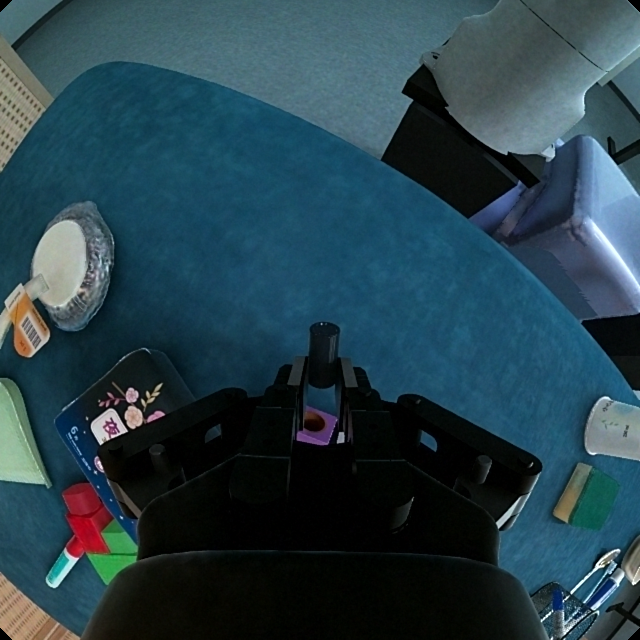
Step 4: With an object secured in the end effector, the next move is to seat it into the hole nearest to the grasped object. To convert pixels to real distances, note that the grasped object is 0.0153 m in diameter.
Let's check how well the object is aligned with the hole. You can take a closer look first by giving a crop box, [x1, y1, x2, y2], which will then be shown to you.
[260, 290, 430, 460]
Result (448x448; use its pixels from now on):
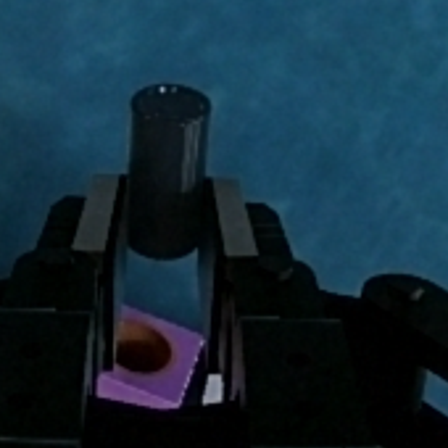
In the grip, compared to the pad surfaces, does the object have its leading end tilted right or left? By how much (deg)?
Left, 1°
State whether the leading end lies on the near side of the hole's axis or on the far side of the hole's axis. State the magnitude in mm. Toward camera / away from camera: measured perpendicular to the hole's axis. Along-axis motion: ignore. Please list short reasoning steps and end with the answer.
Leading end at (162, 237), hole at (138, 347)
Gap along the axis ≈ 34.6 mm
Pushed straight in, it lands at (124, 352)
Its miss has a component of 9.0 px to the near side
Scale that way ≈ 2.98 px/mm
Offset = 9.0 / 2.98 = 3.0 mm
So: Near side, 3.0 mm
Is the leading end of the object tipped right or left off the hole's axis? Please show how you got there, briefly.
Leading end at (162, 237)
30 mm back along its center line: (170, 108)
If it were straight, that would be at (202, 111)
The difference has a component of 30.4 px left
At about 5.42 px/mm, that's 30.4 / 5.42 = 5.6 mm
Its rear end leans asin(5.6 / 30) = 11° that way, so its leading end points right
So: Right
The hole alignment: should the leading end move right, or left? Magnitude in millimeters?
Right, 2.6 mm
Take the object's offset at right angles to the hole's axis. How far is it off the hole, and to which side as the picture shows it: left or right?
2.6 mm to the left
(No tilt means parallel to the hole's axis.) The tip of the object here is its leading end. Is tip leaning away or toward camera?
away
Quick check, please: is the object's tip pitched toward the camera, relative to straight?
No
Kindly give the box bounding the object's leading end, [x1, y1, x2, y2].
[124, 214, 199, 261]
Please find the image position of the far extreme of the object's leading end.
(169, 215)
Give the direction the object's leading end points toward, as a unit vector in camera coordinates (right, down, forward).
[-0.05, 0.89, 0.45]
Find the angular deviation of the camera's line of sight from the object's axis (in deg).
52°
